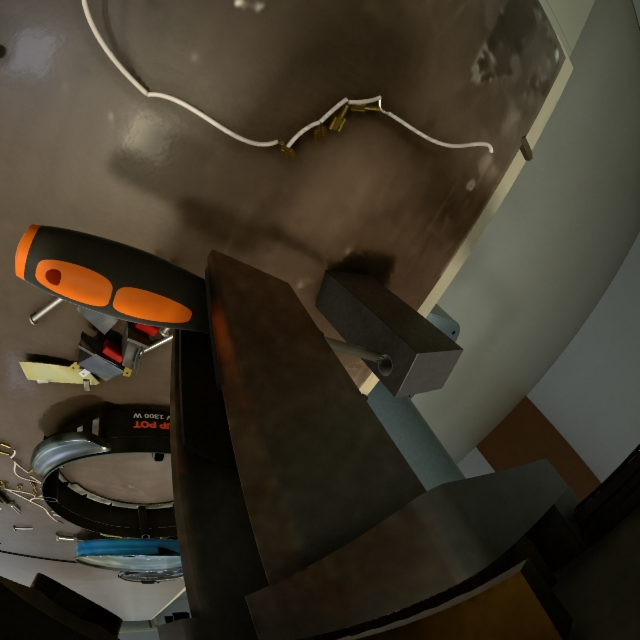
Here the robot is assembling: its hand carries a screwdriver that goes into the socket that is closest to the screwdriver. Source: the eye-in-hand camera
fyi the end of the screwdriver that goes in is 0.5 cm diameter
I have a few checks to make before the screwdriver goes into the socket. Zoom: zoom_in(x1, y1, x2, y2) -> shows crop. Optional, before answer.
zoom_in(320, 320, 420, 420)
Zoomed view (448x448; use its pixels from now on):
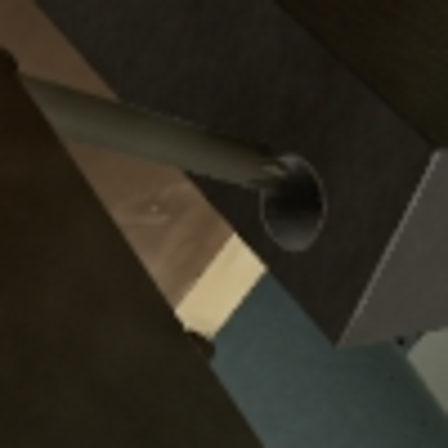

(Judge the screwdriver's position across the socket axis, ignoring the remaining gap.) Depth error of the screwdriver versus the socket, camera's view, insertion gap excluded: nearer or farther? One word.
nearer

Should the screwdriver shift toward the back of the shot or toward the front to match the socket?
Toward the back

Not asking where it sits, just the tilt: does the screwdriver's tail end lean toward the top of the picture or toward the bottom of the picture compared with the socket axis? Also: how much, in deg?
up, 11 deg

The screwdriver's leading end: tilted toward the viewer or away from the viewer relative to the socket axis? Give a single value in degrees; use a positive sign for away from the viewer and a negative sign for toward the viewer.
14

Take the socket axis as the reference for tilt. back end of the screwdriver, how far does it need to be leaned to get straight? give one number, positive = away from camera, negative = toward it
+14°
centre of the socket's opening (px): (291, 203)
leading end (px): (285, 173)
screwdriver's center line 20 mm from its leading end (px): (174, 143)
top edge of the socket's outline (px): (288, 158)
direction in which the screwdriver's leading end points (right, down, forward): [0.71, 0.25, 0.65]
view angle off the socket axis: 48 deg
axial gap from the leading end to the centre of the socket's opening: 4.1 mm
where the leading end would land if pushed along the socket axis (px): (311, 171)
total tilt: 18 deg
